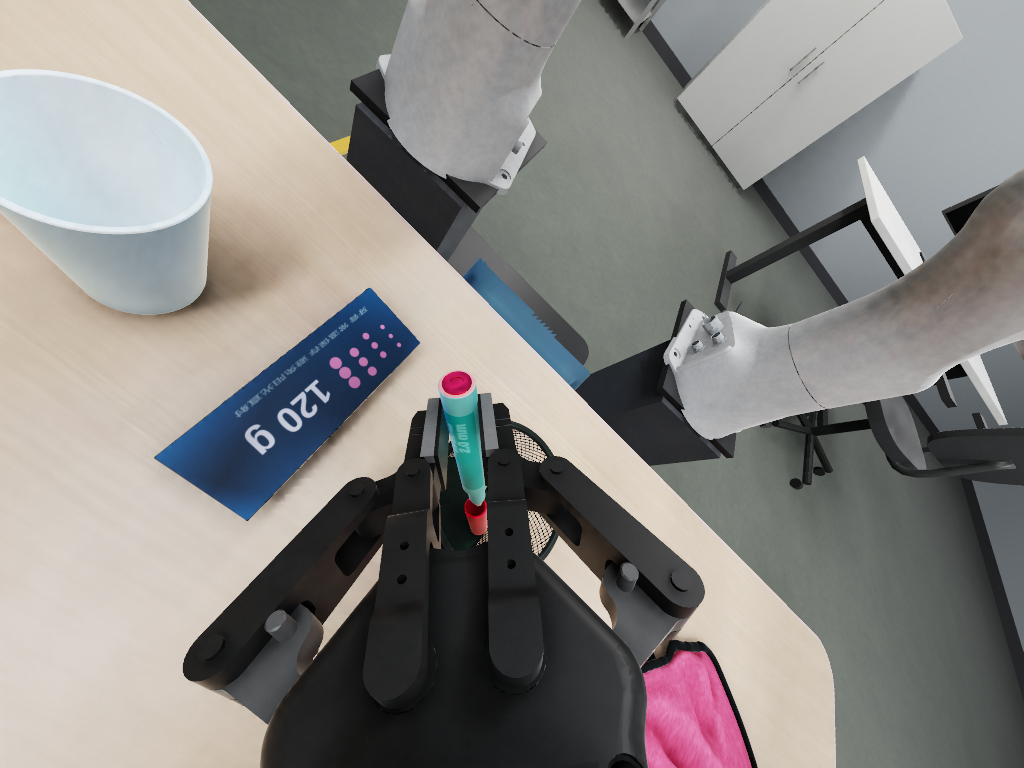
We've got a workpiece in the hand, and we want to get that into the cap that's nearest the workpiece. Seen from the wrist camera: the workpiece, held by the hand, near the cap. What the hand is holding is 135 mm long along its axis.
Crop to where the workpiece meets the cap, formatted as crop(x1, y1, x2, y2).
crop(420, 450, 520, 550)
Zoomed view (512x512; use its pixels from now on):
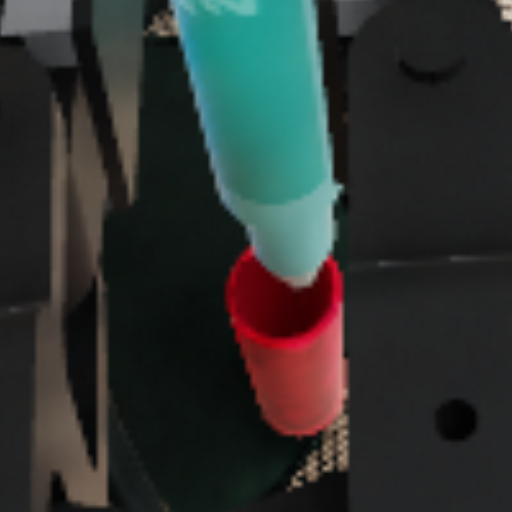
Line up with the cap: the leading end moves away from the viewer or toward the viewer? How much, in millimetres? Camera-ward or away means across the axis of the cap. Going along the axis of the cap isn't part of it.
1.6 mm away
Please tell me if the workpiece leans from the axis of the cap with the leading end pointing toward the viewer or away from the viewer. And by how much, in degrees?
0.3 degrees away
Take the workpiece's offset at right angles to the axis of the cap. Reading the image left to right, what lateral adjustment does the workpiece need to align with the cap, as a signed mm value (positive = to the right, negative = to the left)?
-2.6 mm
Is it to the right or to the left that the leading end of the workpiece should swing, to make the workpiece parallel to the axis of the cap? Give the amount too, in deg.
0.6 degrees left
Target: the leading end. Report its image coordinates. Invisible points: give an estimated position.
(300, 278)
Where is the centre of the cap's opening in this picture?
(284, 289)
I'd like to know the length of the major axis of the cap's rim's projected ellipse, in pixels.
100
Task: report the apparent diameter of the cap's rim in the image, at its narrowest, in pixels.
93
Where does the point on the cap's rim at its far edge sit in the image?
(276, 242)
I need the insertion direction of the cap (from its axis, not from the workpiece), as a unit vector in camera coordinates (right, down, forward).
[-0.01, 0.65, 0.76]
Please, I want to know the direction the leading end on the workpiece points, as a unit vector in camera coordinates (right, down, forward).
[0.00, 0.64, 0.77]
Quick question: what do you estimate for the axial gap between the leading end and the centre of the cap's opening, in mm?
6.8
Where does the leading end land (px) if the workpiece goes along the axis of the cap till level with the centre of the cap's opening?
(303, 296)
